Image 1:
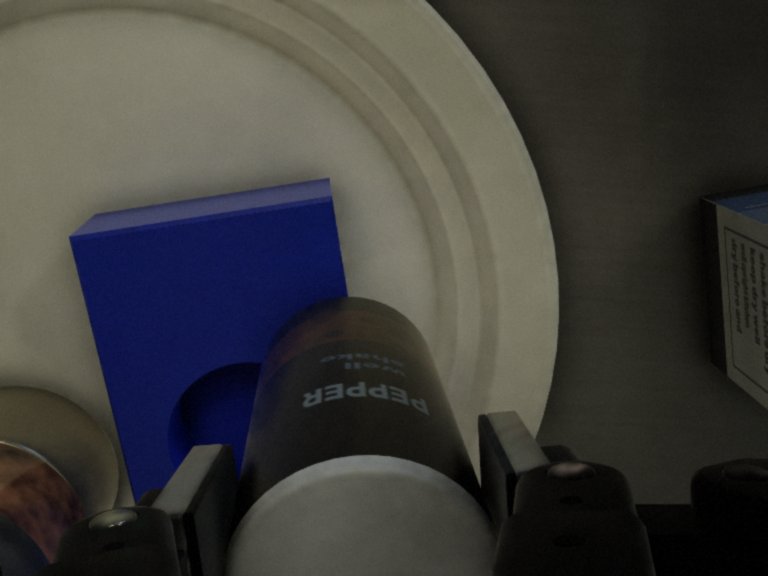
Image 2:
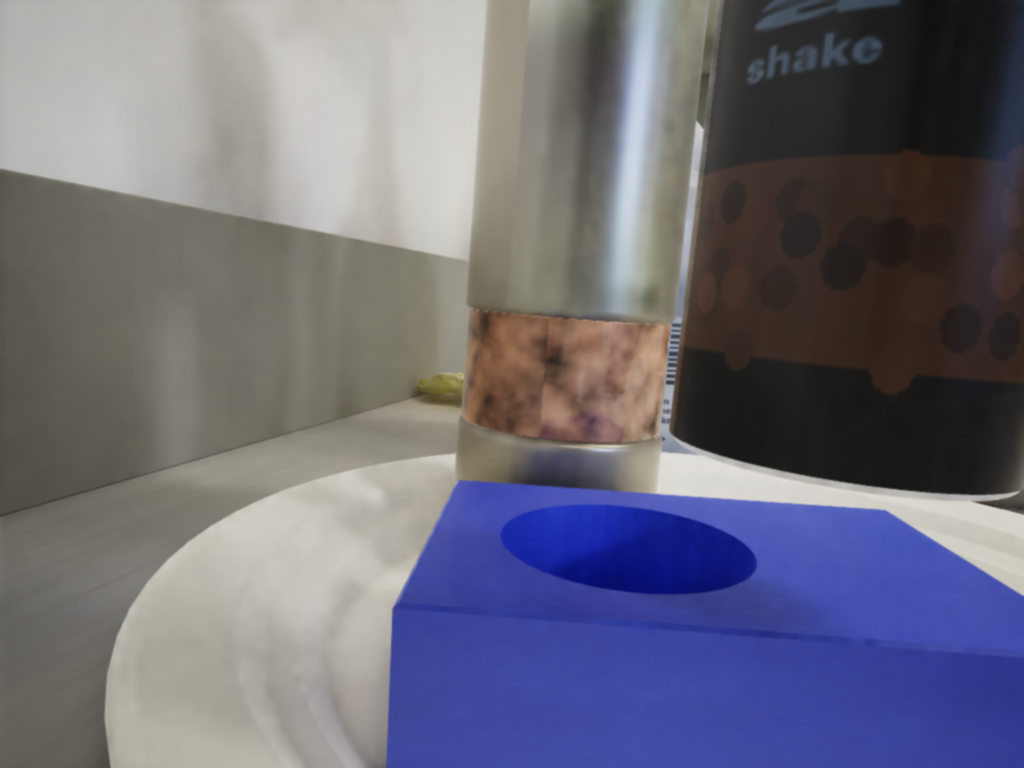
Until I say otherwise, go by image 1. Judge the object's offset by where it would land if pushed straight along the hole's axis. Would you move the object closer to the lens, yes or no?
No
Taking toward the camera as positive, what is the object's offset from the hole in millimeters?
25.9 mm
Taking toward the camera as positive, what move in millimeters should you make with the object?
-25.9 mm
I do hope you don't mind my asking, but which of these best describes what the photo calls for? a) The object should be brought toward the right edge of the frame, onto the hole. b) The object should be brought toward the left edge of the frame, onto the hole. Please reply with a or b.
b
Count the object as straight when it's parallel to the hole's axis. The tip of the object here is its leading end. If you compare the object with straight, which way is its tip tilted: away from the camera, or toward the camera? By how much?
Away from the camera, 2 degrees
